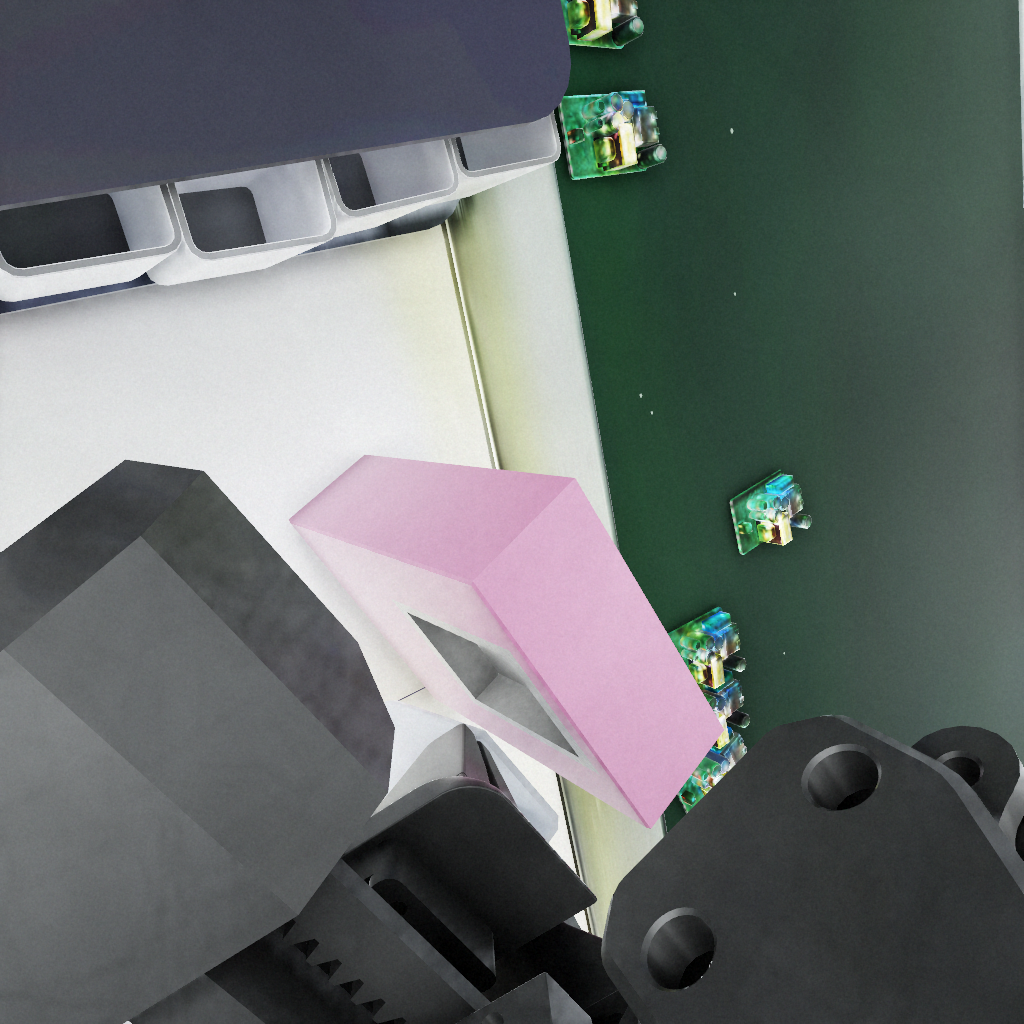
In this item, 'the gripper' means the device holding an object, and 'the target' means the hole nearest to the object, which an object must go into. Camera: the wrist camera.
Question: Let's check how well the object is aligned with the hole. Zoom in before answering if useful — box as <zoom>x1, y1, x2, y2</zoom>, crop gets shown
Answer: <zoom>370, 540, 750, 920</zoom>
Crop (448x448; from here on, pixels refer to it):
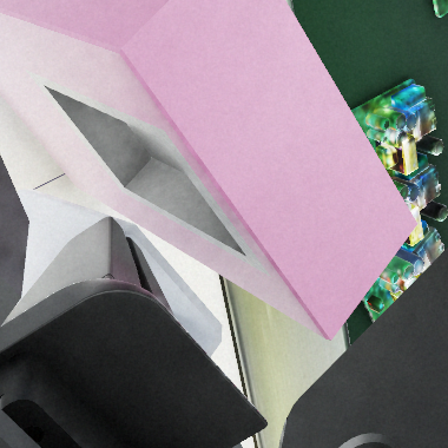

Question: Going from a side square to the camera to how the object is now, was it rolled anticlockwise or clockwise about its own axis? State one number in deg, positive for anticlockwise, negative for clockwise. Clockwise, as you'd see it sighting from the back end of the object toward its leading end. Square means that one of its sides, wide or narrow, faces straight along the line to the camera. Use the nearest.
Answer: -31

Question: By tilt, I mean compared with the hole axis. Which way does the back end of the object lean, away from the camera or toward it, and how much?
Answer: Toward the camera, 4 degrees.

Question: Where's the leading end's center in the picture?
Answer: (120, 252)

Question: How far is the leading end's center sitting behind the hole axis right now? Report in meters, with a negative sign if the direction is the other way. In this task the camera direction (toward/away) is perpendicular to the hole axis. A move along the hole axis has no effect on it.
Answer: 0.0104

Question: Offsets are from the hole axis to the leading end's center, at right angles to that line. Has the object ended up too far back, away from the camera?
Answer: Yes

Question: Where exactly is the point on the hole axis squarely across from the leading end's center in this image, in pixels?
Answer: (93, 216)

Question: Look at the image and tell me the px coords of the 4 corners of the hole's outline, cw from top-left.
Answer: (43, 84), (159, 137), (247, 256), (124, 187)

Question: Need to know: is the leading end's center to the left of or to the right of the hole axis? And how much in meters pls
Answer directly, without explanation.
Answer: Right, 0.0096 m

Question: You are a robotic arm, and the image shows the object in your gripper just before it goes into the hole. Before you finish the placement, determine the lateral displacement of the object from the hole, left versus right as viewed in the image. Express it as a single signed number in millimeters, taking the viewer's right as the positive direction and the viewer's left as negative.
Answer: +9.6 mm

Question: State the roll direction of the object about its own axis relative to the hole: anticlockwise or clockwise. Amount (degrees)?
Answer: Anticlockwise, 7°

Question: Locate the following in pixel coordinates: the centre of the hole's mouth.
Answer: (139, 166)

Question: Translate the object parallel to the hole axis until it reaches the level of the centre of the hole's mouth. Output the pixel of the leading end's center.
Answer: (164, 202)

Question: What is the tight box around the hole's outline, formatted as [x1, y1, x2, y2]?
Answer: [43, 84, 247, 256]

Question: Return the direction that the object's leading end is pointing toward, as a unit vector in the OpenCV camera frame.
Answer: [0.61, -0.65, 0.45]

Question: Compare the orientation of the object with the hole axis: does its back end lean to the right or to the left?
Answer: Right

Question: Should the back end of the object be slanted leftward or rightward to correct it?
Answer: It should be slanted leftward.

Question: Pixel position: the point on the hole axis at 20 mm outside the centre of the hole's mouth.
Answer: (76, 234)
